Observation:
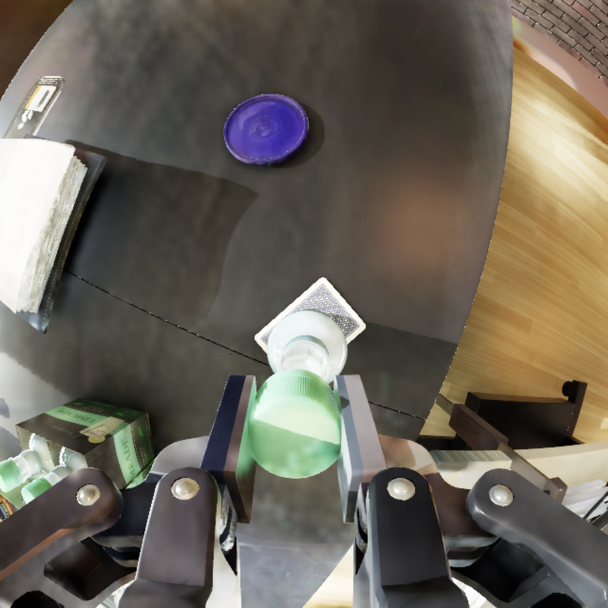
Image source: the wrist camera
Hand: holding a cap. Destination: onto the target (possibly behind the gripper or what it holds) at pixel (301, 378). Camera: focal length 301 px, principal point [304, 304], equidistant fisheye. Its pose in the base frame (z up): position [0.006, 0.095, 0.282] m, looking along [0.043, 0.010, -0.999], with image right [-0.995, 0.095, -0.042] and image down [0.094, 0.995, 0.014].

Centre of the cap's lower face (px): [295, 405]
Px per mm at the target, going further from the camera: 2.4
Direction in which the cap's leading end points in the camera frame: [-0.02, -0.10, 1.00]
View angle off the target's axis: 15 degrees
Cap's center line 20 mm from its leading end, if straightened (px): [290, 431]
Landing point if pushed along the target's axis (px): [300, 382]

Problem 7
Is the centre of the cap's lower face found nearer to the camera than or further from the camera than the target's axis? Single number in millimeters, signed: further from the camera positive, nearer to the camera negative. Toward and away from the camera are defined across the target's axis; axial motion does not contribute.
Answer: 1.6

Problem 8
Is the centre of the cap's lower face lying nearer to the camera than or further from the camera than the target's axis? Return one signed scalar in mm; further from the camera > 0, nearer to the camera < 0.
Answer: 1.6

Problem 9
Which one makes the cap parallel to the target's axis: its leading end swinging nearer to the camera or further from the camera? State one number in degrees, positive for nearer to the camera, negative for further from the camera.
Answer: -4

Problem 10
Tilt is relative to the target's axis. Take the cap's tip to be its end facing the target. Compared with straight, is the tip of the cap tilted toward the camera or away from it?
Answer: The tip is tilted 4° toward the camera.

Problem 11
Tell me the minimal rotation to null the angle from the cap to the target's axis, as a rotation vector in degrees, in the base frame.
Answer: [5, 3, 0]

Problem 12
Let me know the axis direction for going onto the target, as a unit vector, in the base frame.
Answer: [0.00, 0.00, -1.00]

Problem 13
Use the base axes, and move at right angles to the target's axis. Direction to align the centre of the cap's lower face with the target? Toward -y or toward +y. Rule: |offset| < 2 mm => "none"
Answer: none

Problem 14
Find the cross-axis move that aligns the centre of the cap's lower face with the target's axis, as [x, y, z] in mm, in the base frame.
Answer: [-0.7, -1.4, 0.0]

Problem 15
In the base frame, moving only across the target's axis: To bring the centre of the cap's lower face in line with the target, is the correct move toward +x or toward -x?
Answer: -x

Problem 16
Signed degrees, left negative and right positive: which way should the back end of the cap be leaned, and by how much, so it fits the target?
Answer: -4°

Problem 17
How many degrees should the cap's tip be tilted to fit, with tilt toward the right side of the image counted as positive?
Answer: 4°
